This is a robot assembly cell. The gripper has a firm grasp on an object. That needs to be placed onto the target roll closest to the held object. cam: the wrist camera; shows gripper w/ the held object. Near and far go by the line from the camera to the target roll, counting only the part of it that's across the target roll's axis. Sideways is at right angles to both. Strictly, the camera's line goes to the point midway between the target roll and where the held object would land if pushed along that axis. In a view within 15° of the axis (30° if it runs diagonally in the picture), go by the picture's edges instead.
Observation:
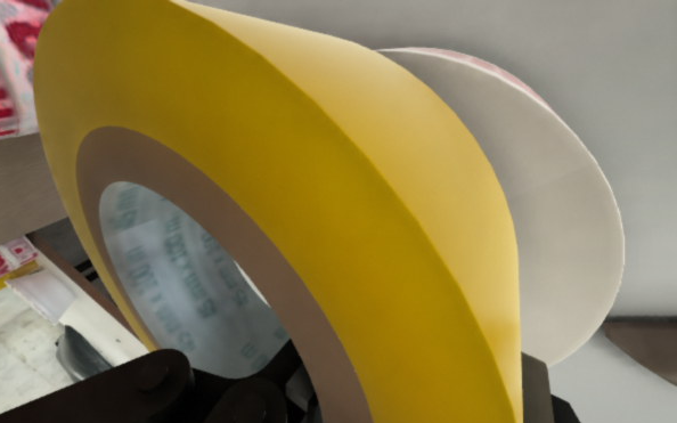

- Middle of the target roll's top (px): (357, 264)
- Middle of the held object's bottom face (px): (291, 252)
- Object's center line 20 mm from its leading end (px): (252, 284)
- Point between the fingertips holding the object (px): (425, 355)
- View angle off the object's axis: 50.6°
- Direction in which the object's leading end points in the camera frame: [0.55, -0.41, 0.72]

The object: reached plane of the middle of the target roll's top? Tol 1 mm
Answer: No
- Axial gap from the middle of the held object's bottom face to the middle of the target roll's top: 15.6 mm
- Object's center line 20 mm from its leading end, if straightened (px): (257, 290)
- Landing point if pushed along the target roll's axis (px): (312, 230)

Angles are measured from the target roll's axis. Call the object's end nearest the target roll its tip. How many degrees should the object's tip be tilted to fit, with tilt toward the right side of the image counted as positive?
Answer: -6.6°

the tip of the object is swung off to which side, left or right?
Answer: right

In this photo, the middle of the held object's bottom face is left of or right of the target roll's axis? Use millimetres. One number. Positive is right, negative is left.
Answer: -22.6

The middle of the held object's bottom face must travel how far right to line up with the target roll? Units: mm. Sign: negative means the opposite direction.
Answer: 22.6

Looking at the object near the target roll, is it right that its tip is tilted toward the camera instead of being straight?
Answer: No

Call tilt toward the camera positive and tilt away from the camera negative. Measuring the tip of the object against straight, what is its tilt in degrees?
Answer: -2.3°
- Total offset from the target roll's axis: 22.6 mm
